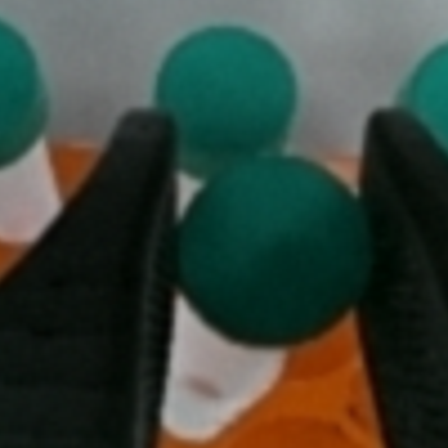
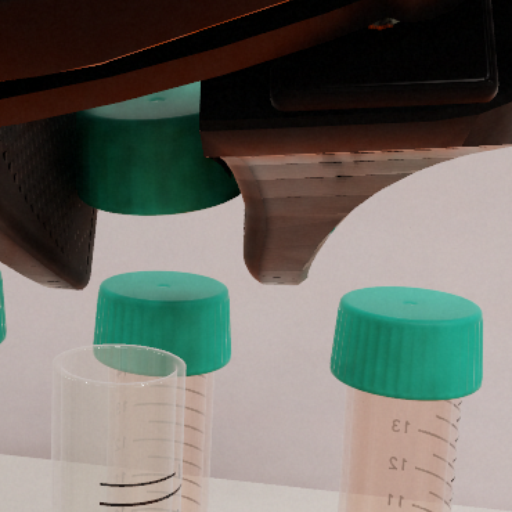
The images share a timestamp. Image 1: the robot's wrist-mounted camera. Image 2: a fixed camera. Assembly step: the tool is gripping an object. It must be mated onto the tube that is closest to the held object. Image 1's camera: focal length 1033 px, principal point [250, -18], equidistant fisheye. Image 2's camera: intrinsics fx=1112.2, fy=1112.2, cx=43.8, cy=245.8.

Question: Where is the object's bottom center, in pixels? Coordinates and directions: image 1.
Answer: [270, 255]
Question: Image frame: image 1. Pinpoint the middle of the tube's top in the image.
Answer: [222, 344]
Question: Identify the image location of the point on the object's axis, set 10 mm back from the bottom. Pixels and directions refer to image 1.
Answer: [275, 250]
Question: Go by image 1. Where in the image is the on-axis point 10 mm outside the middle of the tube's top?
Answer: [228, 332]
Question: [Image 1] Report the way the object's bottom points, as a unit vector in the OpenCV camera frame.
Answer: [-0.03, 0.31, 0.95]
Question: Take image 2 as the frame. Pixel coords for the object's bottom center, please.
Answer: [162, 186]
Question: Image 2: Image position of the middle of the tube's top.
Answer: [119, 363]
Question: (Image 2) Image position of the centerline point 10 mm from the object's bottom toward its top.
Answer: [157, 108]
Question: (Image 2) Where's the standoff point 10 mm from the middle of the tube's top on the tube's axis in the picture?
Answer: [120, 284]
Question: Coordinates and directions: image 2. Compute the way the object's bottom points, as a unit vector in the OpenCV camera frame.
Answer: [0.10, 0.93, 0.36]
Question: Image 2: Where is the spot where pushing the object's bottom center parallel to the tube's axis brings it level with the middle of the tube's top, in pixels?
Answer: [157, 348]
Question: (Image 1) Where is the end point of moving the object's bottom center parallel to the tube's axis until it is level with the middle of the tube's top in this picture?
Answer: [251, 291]
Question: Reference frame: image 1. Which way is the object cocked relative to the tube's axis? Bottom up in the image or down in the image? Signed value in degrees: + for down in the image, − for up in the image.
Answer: -9.9
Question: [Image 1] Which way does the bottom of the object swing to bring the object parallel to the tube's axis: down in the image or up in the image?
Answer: down
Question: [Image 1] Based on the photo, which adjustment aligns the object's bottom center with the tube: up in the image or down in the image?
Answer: down
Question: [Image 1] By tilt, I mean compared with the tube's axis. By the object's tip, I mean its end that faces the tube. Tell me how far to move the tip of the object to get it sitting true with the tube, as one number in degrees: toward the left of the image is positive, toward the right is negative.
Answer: 3.6°
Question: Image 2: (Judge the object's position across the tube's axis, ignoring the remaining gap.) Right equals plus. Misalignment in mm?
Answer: 4.8 mm
